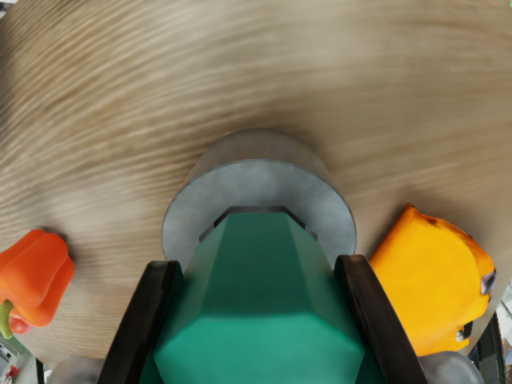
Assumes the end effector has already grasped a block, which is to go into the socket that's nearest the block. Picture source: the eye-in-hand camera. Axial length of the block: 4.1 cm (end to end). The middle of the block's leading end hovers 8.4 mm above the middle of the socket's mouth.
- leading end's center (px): (258, 270)
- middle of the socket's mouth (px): (258, 256)
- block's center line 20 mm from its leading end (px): (259, 315)
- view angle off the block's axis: 33°
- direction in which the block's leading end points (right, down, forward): [0.01, -0.27, 0.96]
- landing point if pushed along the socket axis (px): (259, 252)

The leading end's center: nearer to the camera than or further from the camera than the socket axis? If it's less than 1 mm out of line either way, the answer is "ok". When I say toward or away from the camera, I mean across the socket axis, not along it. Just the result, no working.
nearer

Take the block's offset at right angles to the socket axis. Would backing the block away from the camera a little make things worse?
No

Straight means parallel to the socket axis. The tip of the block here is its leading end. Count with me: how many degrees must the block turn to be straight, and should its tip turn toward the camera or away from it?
10 degrees, toward the camera.

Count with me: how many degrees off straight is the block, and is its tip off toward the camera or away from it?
10 degrees, away from the camera.

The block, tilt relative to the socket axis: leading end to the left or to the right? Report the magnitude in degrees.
left, 1°
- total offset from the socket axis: 1.6 mm
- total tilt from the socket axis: 10°
